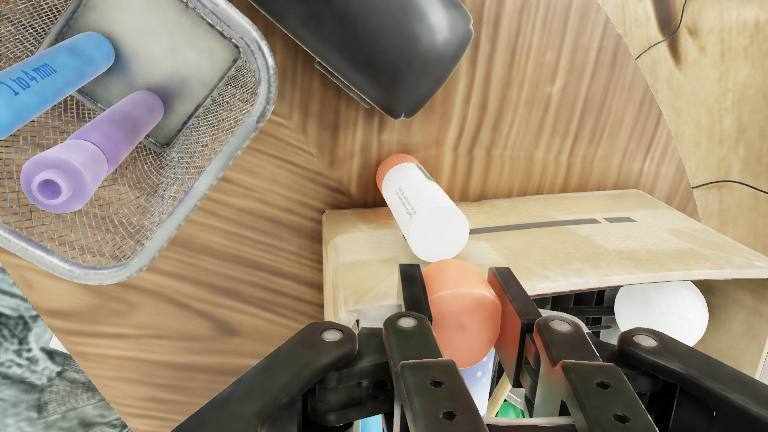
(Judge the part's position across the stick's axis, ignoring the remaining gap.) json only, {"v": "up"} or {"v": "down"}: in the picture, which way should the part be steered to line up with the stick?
{"v": "up"}
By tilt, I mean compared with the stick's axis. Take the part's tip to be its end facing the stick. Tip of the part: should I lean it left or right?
Left.
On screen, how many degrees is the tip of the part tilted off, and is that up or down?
9°, down
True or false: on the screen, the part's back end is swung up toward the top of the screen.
True
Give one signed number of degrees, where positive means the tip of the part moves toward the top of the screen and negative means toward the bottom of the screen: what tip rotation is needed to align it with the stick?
9
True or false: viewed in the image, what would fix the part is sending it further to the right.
True
